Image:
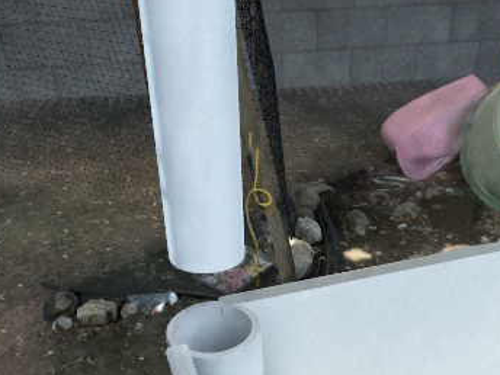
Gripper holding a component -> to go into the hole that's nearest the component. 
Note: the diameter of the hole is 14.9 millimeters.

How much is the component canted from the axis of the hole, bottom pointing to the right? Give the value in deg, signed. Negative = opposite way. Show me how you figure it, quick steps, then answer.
Bottom at (207, 256)
30 mm back along its center line: (194, 90)
If it were straight, that would be at (187, 94)
The difference has a component of 7.3 px to the right
At about 6.28 px/mm, that's 7.3 / 6.28 = 1.2 mm
Its top leans asin(1.2 / 30) = 2° that way, so its bottom points to the left
Answer: -2
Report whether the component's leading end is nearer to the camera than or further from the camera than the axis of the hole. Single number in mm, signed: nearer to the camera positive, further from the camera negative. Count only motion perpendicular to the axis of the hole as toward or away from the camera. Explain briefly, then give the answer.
Bottom at (207, 256), hole at (213, 327)
Gap along the axis ≈ 12.1 mm
Pushed straight in, it lands at (213, 307)
Its miss has a component of 19.4 px further from the camera
Scale that way ≈ 2.97 px/mm
Offset = 19.4 / 2.97 = 6.5 mm
Answer: -6.5
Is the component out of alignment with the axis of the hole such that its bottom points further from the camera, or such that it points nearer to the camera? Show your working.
If it were straight, the component would be seen about 59° from end-on
It's seen about 64° from end-on
Its top leans 64 - 59 = 5° further from the camera, so its bottom points nearer to the camera
Answer: Nearer
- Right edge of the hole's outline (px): (251, 322)
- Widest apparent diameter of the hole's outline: 78 px
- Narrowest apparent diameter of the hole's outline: 46 px
